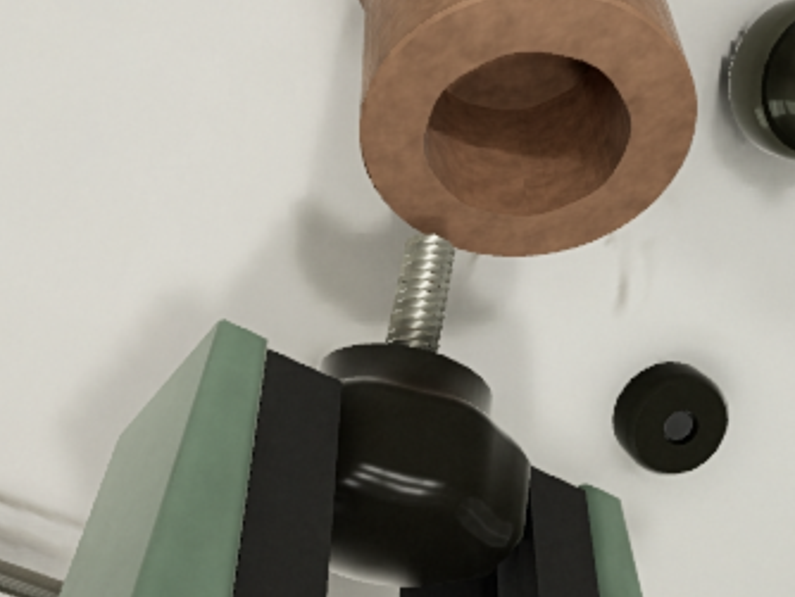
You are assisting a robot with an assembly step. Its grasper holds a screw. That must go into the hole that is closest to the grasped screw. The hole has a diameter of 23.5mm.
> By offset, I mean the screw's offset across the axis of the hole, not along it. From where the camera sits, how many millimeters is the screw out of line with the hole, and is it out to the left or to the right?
11.7 mm, to the left
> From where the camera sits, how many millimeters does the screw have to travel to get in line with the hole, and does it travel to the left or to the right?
11.7 mm, to the right
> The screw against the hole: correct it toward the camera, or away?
toward the camera
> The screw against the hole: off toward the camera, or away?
away
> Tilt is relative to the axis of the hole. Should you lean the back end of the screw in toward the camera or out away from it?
toward
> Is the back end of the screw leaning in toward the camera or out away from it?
away
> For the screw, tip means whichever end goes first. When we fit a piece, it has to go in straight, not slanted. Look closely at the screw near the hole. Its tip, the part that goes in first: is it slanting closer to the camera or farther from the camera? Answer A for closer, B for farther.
A
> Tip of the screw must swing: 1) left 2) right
1
